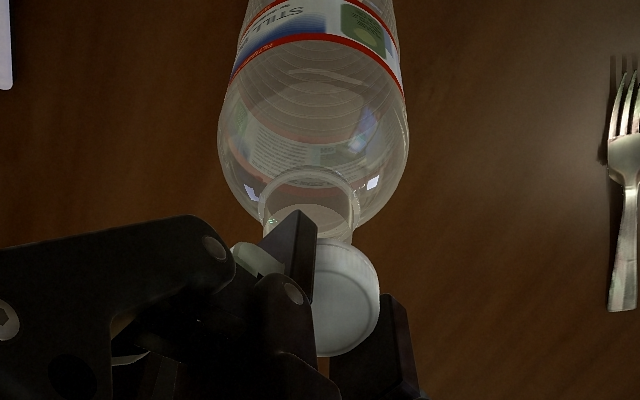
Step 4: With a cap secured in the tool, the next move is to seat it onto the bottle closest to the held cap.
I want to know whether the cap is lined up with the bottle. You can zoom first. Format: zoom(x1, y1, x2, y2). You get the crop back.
zoom(180, 180, 400, 400)
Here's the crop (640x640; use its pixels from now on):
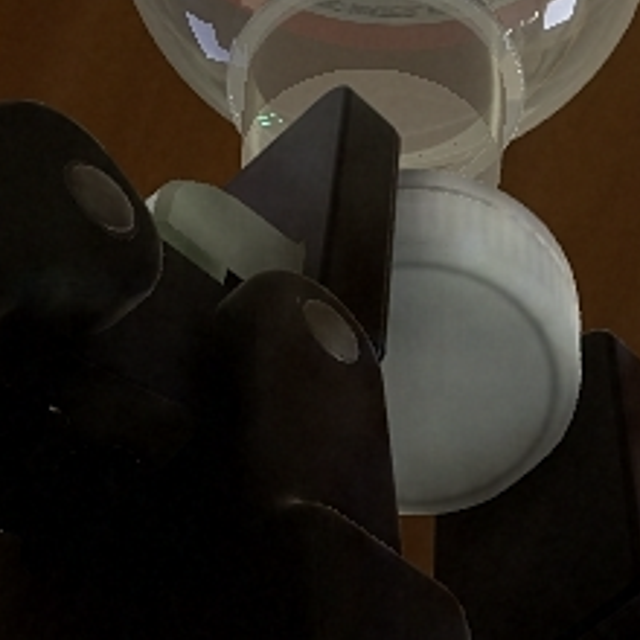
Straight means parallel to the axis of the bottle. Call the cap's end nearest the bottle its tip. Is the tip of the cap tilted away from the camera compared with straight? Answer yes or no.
yes
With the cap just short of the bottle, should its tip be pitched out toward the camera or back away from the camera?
Out toward the camera
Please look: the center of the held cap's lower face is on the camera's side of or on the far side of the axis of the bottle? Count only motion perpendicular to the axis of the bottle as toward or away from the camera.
Far side
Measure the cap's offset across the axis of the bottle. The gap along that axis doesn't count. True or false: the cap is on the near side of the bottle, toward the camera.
False
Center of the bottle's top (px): (370, 168)
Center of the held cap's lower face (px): (414, 311)
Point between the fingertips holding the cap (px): (415, 295)
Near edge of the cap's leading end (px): (421, 166)
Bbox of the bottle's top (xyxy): [240, 67, 501, 261]
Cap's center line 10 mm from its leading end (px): (412, 375)
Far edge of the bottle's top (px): (367, 262)
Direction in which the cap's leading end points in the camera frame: [0.02, -0.41, 0.91]
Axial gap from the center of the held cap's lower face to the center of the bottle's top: 1.68 cm
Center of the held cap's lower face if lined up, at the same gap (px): (363, 297)
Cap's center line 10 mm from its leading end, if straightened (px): (411, 398)
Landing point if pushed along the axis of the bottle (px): (418, 182)
